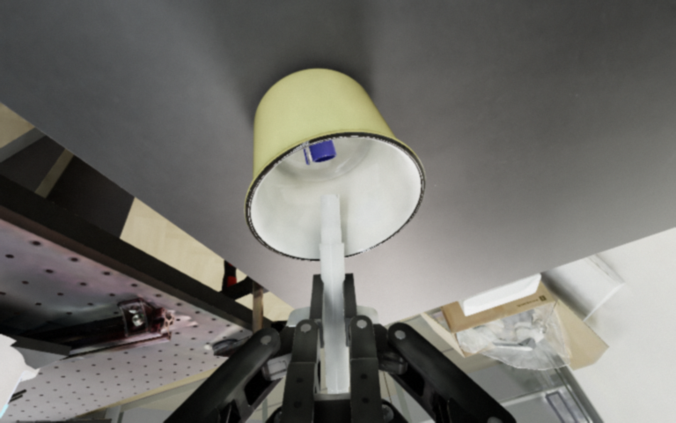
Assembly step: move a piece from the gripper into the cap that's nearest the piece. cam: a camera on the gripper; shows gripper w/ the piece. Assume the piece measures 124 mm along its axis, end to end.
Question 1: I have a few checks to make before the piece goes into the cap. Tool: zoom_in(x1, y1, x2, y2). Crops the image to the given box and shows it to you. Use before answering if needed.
zoom_in(250, 140, 390, 280)
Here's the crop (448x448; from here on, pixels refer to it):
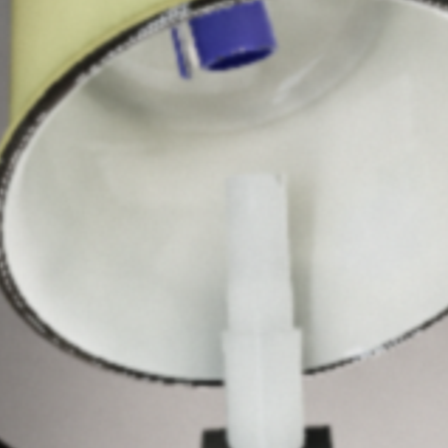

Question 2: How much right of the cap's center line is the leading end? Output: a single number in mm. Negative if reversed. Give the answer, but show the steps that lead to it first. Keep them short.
Leading end at [254, 176], cap at [240, 59]
Gap along the axis ≈ 22.7 mm
Pushed straight in, it lands at [224, 64]
Its miss has a component of 16.2 px left
Scale that way ≈ 5.12 px/mm
Offset = 16.2 / 5.12 = 3.2 mm
Answer: -3.2

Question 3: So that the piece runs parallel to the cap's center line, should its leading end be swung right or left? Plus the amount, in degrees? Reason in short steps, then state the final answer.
Leading end at [254, 176]
50 mm back along its center line: [265, 433]
If it were straight, that would be at [320, 424]
The difference has a component of 55.4 px left
At about 5.16 px/mm, that's 55.4 / 5.16 = 10.7 mm
Its back end leans asin(10.7 / 50) = 12° that way, so its leading end points right
Answer: 12° left

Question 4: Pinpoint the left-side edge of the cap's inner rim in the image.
[207, 68]

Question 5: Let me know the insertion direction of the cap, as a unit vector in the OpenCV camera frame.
[-0.26, -0.97, 0.02]

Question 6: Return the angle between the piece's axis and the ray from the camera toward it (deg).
86
